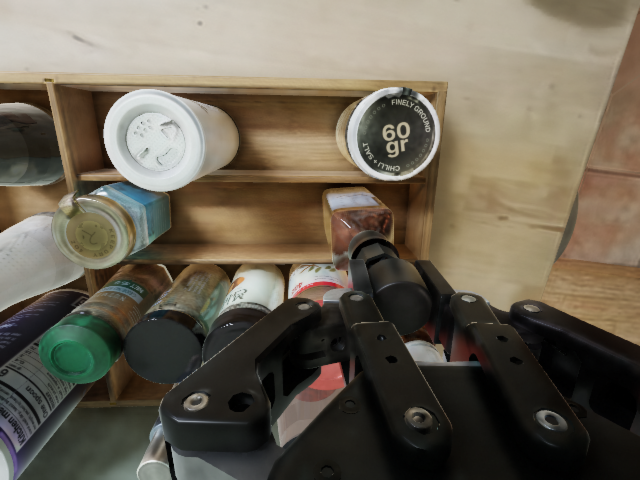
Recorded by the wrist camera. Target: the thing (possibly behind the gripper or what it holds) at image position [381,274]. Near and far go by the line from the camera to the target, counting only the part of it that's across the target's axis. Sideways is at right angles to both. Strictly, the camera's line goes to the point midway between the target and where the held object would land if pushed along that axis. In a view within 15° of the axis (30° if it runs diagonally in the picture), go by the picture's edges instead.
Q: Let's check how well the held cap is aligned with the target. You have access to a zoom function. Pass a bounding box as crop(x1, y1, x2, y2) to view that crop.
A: crop(340, 220, 440, 320)
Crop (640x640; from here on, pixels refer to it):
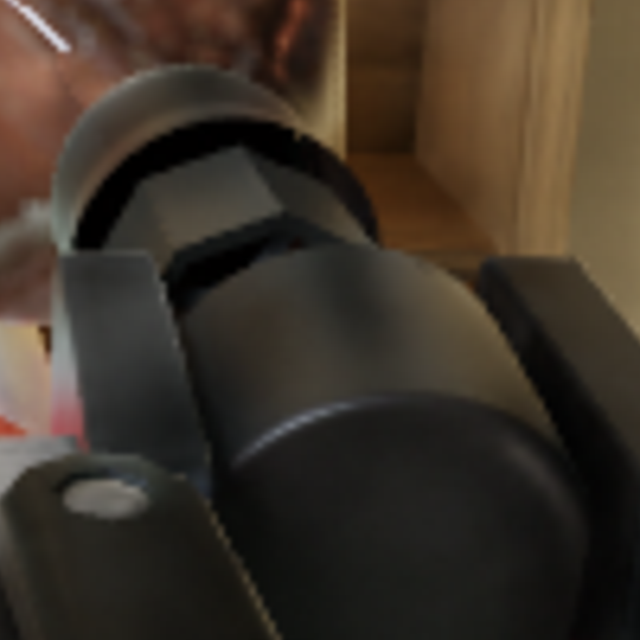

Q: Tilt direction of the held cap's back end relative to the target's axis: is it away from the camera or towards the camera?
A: away

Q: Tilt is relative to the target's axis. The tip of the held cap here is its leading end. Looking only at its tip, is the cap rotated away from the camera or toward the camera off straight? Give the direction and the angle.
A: Toward the camera, 5°

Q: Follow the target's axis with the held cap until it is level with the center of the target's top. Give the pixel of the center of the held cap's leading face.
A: [299, 357]

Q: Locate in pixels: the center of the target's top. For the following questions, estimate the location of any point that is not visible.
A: [266, 349]

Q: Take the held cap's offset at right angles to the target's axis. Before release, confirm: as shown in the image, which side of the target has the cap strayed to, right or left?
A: Right

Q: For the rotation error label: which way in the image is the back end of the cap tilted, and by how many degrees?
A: Left, 7°

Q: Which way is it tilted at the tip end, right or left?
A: right

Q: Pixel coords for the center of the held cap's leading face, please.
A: [328, 406]

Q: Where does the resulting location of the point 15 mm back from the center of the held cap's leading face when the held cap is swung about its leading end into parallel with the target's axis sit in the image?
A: [386, 502]

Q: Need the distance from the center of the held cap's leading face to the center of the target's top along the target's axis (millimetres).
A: 8.7

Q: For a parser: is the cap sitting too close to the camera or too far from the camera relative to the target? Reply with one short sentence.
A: It is too far from the camera.

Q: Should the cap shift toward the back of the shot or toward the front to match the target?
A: Toward the front

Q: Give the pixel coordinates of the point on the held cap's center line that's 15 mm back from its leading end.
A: [371, 530]
